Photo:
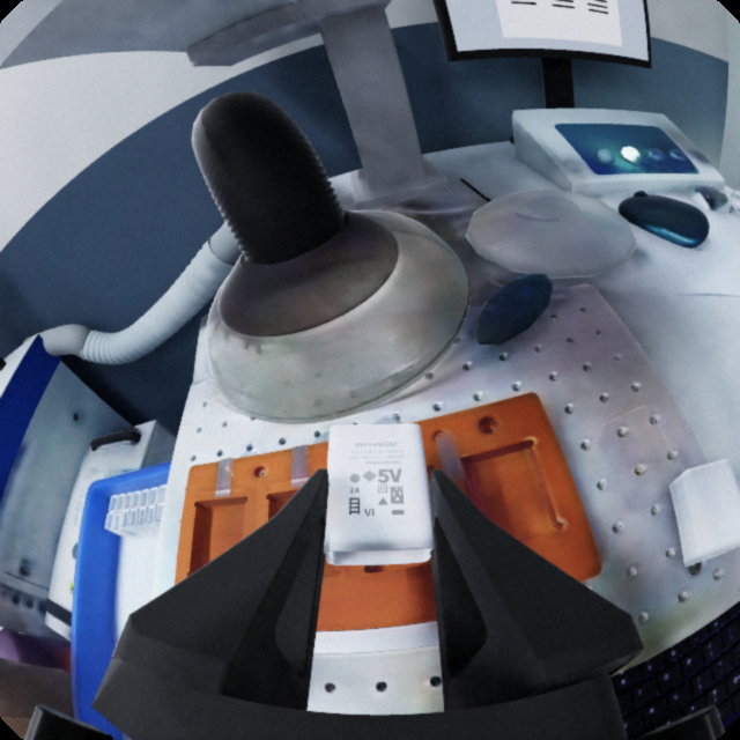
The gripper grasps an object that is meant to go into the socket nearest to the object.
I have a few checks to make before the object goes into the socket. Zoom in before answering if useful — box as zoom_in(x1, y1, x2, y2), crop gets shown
zoom_in(240, 410, 500, 670)
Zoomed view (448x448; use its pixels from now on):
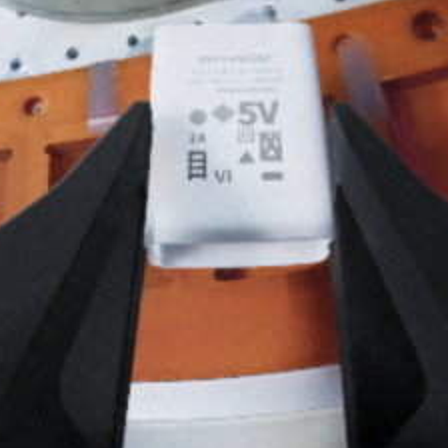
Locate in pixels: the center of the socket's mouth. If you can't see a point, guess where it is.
(277, 186)
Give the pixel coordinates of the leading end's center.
(234, 165)
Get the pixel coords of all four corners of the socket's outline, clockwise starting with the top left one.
(200, 119), (333, 92), (366, 258), (214, 283)
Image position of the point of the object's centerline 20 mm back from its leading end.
(237, 128)
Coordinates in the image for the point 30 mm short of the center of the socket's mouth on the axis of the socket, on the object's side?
(253, 150)
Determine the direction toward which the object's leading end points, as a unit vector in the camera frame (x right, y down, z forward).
[0.00, 0.68, 0.74]
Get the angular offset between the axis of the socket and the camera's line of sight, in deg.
18°
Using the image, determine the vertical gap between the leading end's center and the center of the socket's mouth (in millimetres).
30.3 mm
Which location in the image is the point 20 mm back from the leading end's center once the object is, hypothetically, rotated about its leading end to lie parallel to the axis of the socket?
(210, 133)
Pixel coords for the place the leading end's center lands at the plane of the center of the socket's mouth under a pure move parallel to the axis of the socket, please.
(262, 198)
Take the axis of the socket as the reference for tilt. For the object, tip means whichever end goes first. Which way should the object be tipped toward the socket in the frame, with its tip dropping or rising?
rising
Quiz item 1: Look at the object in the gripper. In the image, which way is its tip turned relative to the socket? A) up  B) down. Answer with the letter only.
B
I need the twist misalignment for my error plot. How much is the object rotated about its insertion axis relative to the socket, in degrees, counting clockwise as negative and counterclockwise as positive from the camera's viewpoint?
-4°
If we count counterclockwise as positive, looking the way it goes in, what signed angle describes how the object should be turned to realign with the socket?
4°
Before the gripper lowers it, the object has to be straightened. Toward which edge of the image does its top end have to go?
Left
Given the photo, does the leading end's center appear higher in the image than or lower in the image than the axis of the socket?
lower
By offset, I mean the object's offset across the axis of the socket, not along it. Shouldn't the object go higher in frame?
Yes
